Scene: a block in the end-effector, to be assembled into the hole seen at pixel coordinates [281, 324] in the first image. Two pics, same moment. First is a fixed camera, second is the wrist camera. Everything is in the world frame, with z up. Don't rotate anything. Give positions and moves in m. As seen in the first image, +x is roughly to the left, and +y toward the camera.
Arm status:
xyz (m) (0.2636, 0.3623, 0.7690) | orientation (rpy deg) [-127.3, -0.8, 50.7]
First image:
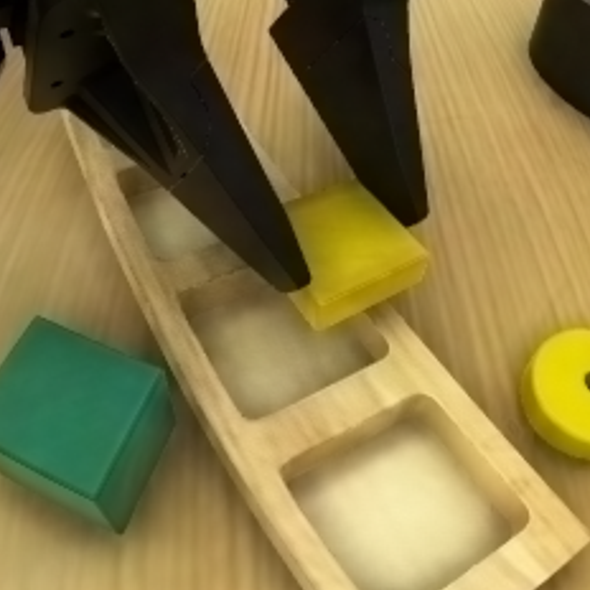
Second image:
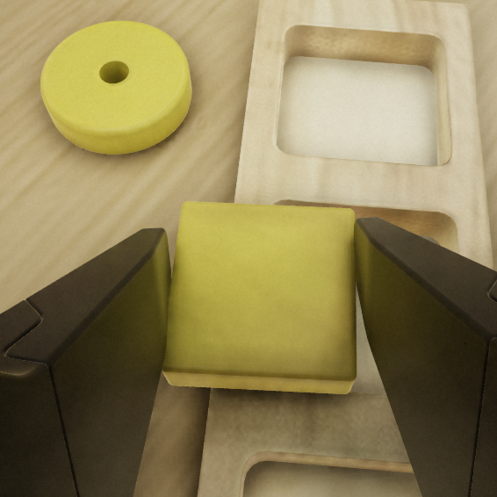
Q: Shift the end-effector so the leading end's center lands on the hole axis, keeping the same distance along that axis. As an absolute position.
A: (0.2728, 0.3797, 0.7690)
